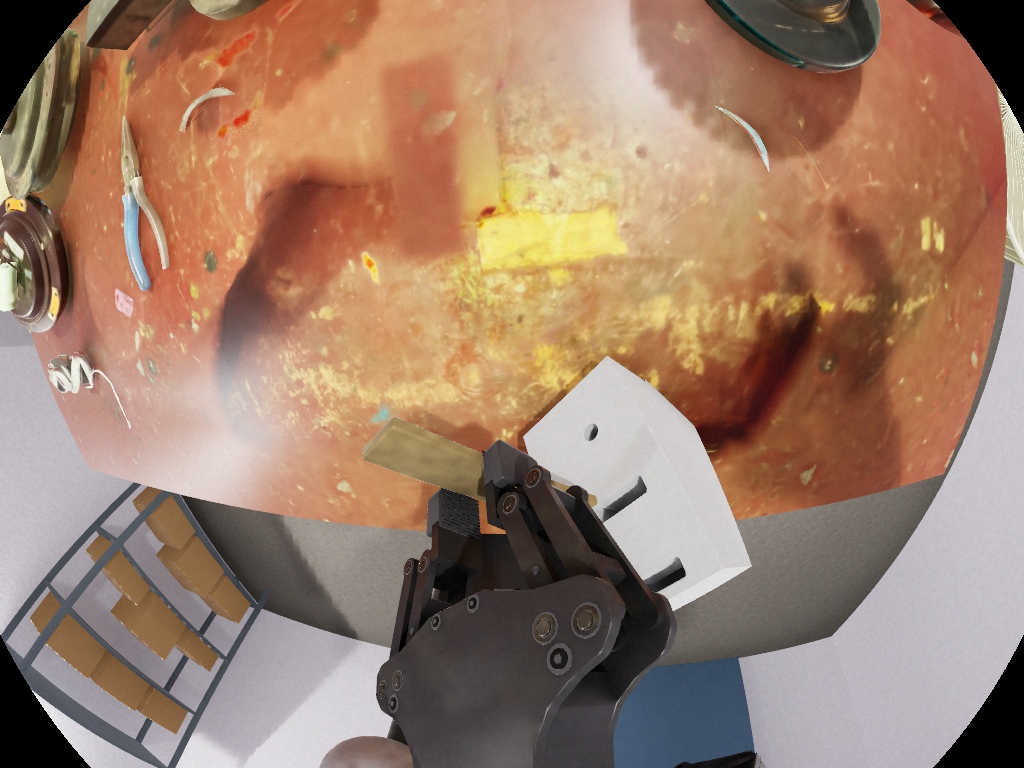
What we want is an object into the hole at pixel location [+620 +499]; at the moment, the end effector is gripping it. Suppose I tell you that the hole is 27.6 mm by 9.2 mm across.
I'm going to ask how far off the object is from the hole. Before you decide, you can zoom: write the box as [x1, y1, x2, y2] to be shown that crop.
[420, 300, 770, 650]
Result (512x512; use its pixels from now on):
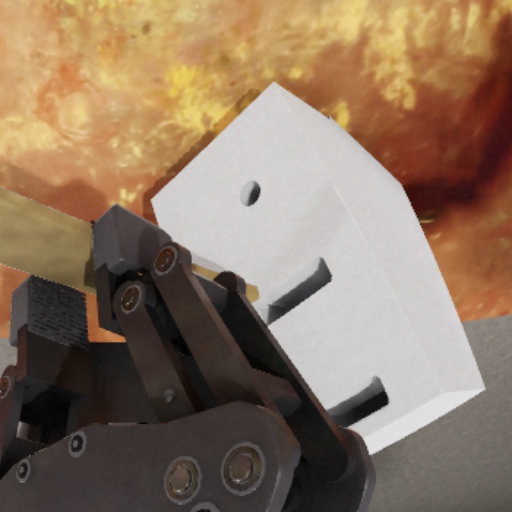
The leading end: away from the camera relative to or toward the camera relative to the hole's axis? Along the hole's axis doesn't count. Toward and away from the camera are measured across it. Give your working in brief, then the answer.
Leading end at (231, 307), hole at (293, 292)
Gap along the axis ≈ 13.1 mm
Pushed straight in, it lands at (258, 312)
Its miss has a component of 29.4 px away from the camera
Scale that way ≈ 2.51 px/mm
Offset = 29.4 / 2.51 = 11.7 mm
Answer: Away
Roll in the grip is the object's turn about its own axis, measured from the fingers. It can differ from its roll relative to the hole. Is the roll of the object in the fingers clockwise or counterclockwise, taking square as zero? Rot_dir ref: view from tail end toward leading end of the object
Clockwise
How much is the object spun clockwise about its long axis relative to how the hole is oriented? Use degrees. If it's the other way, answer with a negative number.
9
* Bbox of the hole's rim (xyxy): [256, 254, 333, 327]
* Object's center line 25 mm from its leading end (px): (174, 289)
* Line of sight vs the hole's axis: 36 degrees
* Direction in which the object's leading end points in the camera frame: [0.74, 0.41, 0.54]
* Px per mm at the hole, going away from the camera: 2.6
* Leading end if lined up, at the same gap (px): (268, 285)
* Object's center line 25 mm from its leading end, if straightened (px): (172, 293)
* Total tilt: 3 degrees
